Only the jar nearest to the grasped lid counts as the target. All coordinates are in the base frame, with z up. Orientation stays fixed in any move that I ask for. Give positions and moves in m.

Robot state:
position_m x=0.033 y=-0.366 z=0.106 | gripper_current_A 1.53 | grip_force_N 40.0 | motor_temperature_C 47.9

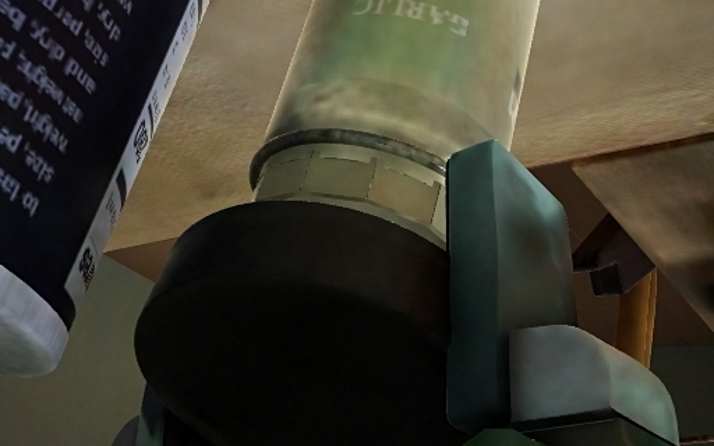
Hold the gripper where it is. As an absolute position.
x=0.033 y=-0.366 z=0.106
